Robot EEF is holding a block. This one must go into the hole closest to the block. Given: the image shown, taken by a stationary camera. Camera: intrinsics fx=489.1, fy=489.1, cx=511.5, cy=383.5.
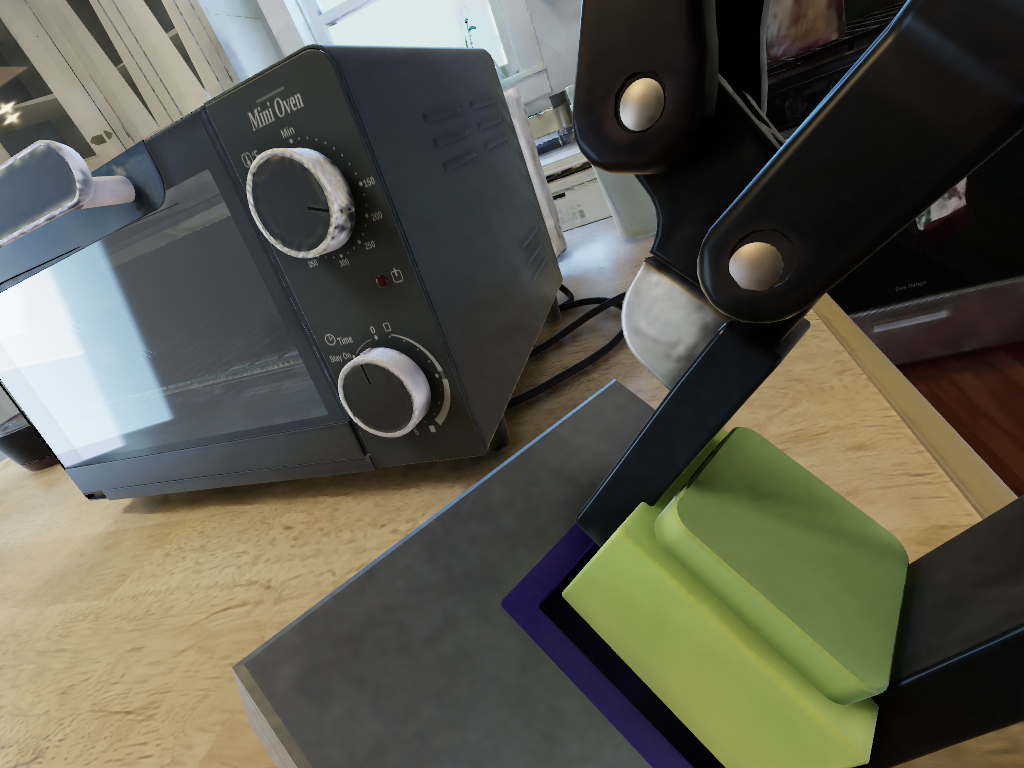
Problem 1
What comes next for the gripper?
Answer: It's lined up and straight, so push it straight in.
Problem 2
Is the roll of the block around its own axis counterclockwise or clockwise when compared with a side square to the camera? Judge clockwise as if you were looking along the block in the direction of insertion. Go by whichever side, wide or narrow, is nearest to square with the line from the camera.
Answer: Counterclockwise
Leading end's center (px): (694, 607)
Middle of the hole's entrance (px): (690, 614)
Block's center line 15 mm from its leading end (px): (753, 564)
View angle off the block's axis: 42 degrees
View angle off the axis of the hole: 41 degrees
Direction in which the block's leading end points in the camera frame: [-0.30, 0.70, 0.65]
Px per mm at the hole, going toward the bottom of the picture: 7.4
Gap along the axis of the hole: 2 mm
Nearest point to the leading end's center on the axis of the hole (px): (696, 610)
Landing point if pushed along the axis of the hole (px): (688, 611)
